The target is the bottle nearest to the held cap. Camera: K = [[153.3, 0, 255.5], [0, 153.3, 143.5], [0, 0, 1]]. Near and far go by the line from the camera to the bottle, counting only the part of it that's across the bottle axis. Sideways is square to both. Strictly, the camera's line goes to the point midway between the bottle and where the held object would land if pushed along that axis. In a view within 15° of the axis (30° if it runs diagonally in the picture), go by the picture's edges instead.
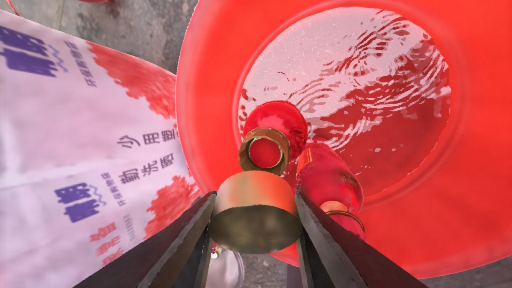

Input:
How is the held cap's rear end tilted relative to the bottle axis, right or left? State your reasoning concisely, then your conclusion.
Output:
Leading end at [255, 197]
20 mm back along its center line: [255, 229]
If it were straight, that would be at [245, 222]
The difference has a component of 11.7 px right
At about 1.94 px/mm, that's 11.7 / 1.94 = 6.0 mm
Its rear end leans asin(6.0 / 20) = 17° that way, so its leading end points left
=> Right
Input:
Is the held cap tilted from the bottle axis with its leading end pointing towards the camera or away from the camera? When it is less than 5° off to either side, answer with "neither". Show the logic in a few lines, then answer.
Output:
Leading end at [255, 197]
20 mm back along its center line: [255, 229]
If it were straight, that would be at [245, 222]
The difference has a component of 4.0 px away from the camera
At about 1.4 px/mm, that's 4.0 / 1.4 = 2.9 mm
Its rear end leans asin(2.9 / 20) = 8° that way, so its leading end points towards the camera
=> Towards
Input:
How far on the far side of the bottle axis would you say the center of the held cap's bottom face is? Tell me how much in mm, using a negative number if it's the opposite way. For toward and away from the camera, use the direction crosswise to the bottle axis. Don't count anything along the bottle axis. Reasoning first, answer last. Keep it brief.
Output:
Leading end at [255, 197], bottle at [261, 159]
Gap along the axis ≈ 35.3 mm
Pushed straight on, it lands at [265, 171]
Its miss has a component of 8.9 px away from the camera
Scale that way ≈ 1.05 px/mm
Offset = 8.9 / 1.05 = 8.5 mm
=> 8.5
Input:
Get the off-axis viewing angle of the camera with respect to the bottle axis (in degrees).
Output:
27°
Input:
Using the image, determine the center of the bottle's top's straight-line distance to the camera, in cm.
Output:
12.8 cm
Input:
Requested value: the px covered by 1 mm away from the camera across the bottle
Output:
1.1
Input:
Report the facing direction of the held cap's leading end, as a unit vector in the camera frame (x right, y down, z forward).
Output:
[0.00, -0.54, 0.84]
